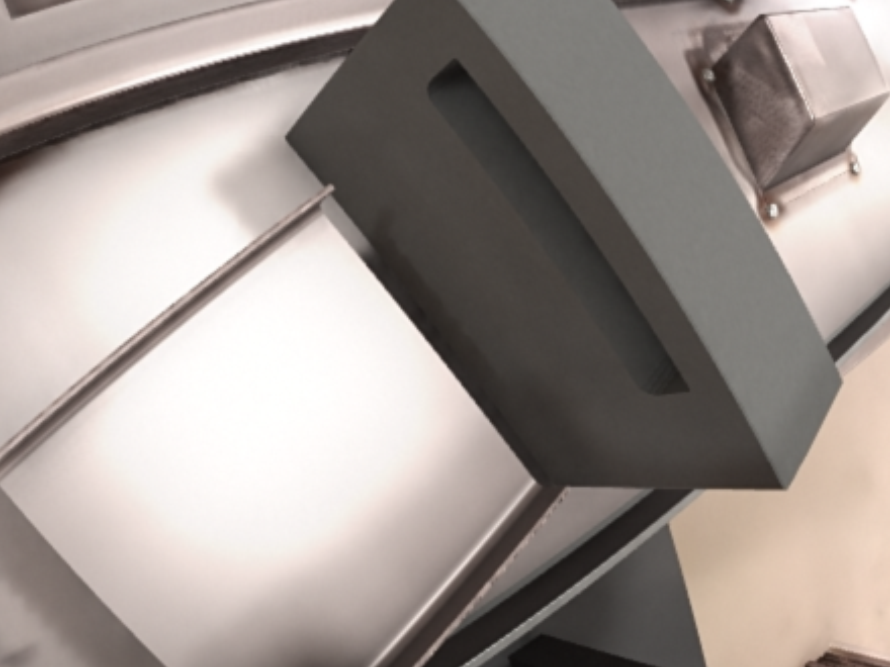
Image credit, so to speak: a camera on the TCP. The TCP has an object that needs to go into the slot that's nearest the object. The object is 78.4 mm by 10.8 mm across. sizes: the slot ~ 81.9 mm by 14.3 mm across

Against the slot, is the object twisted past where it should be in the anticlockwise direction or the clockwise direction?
anticlockwise

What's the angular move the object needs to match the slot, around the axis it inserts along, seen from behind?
2 degrees clockwise

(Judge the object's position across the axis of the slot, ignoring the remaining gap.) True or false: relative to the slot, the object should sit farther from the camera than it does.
False

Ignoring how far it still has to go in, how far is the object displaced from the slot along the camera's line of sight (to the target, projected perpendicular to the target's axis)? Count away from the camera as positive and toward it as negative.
+16.0 mm

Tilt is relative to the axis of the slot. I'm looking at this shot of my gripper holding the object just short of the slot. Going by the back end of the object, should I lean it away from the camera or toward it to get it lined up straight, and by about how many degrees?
Away from the camera, 3°

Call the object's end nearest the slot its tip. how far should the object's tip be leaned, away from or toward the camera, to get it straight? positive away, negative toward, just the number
-3°
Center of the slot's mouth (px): (563, 238)
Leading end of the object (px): (445, 347)
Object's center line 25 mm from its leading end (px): (361, 429)
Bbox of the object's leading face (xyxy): [317, 184, 564, 490]
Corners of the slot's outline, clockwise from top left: (420, 89), (455, 57), (691, 391), (644, 397)
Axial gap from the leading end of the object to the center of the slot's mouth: 28.4 mm
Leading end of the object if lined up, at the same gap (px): (478, 322)
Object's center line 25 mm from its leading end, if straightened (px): (360, 430)
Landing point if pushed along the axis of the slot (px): (526, 267)
